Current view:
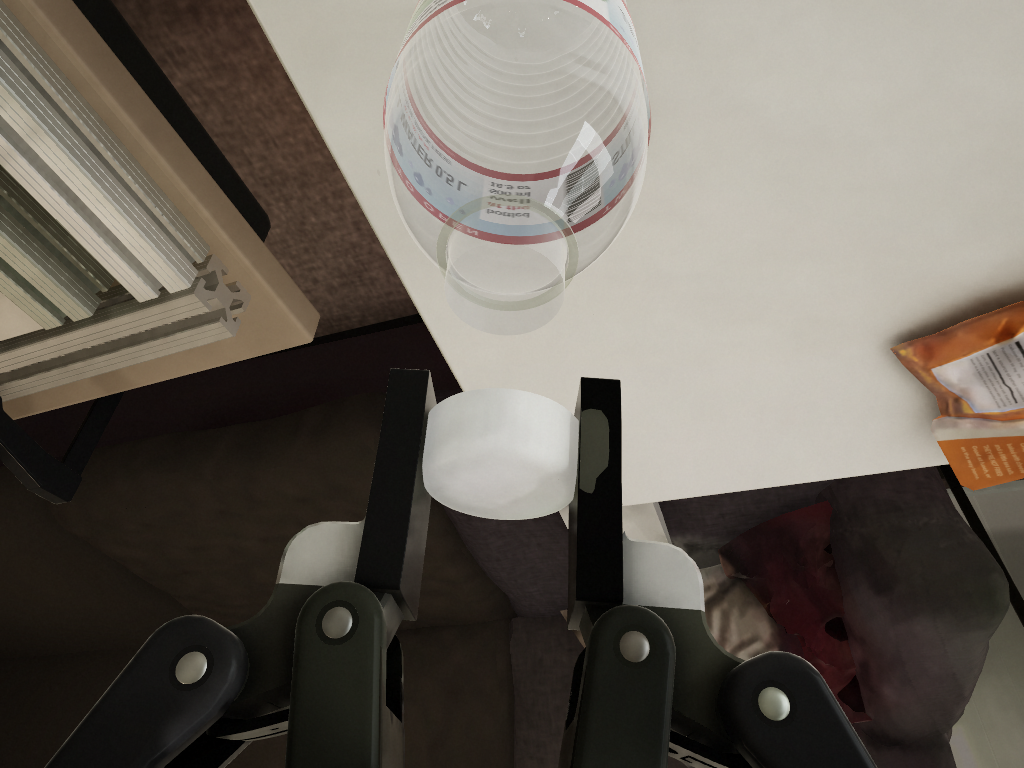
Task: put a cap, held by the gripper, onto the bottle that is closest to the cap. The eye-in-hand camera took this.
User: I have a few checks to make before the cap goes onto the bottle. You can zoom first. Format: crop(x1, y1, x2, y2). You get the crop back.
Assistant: crop(320, 130, 680, 490)
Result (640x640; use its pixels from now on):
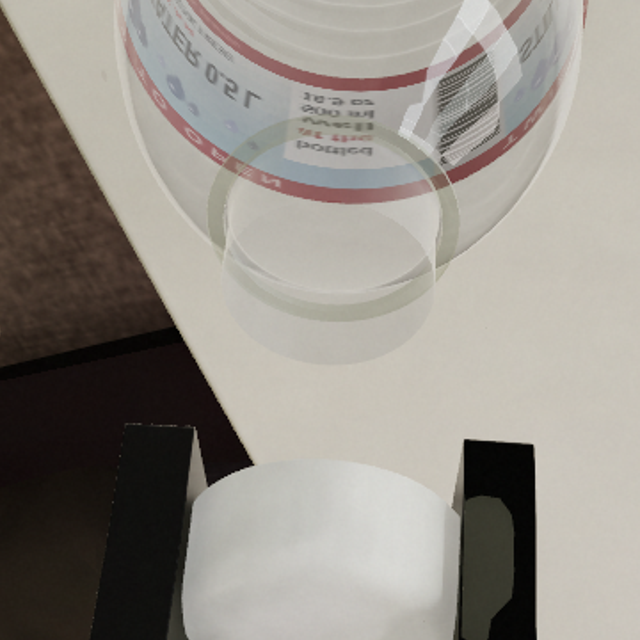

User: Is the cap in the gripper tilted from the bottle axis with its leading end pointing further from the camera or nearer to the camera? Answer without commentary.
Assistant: Nearer

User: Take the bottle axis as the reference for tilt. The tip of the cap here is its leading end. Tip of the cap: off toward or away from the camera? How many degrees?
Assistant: Toward, 7°

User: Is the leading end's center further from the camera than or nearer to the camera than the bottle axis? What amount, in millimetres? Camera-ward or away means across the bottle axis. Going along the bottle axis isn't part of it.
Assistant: Further, 14.0 mm

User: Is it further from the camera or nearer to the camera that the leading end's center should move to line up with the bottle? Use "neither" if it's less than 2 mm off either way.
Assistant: Nearer

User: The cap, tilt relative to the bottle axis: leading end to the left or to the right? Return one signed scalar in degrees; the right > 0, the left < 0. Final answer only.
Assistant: 1
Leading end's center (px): (327, 535)
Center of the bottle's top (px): (328, 288)
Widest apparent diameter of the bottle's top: 216 px
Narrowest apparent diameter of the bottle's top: 164 px
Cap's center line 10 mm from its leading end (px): (319, 624)
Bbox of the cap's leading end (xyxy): [187, 456, 467, 601]
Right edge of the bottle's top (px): (436, 296)
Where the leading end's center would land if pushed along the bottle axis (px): (337, 384)
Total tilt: 7°
